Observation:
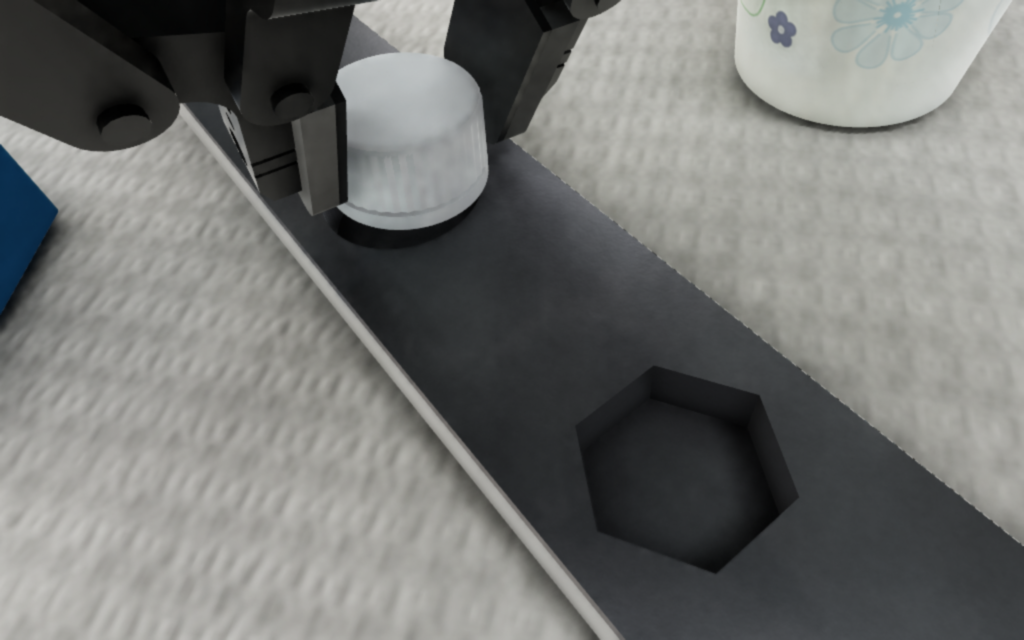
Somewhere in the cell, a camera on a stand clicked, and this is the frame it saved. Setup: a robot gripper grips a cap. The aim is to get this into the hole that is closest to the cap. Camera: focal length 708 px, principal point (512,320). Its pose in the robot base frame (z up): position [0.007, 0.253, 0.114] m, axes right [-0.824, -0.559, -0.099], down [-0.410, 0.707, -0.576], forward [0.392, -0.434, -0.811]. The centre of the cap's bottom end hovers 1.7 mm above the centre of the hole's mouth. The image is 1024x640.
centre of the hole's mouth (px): (401,187)

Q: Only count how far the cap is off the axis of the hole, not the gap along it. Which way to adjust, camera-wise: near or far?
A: Near.

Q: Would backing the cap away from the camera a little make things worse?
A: Yes

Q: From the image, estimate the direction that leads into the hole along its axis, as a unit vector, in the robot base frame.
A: [0.00, 0.00, -1.00]
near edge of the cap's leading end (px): (425,228)

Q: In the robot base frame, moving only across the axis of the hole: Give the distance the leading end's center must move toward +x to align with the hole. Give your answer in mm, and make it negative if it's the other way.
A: 0.4

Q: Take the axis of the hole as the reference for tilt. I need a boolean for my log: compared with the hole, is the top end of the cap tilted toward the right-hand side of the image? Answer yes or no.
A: yes

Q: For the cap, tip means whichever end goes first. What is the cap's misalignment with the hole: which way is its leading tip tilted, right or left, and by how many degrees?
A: Left, 5.0 degrees

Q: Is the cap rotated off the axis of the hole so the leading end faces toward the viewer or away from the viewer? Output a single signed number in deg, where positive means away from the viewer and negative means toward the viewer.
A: -1.5
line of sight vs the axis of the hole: 48.1 degrees
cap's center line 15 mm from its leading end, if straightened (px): (390,113)
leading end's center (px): (408,174)
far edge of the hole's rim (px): (386,136)
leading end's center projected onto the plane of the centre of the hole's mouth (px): (410,180)
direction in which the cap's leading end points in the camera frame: [0.02, 0.62, 0.79]
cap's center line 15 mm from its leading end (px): (397,110)
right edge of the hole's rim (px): (480,165)

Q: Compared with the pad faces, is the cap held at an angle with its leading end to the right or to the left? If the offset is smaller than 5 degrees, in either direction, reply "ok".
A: ok
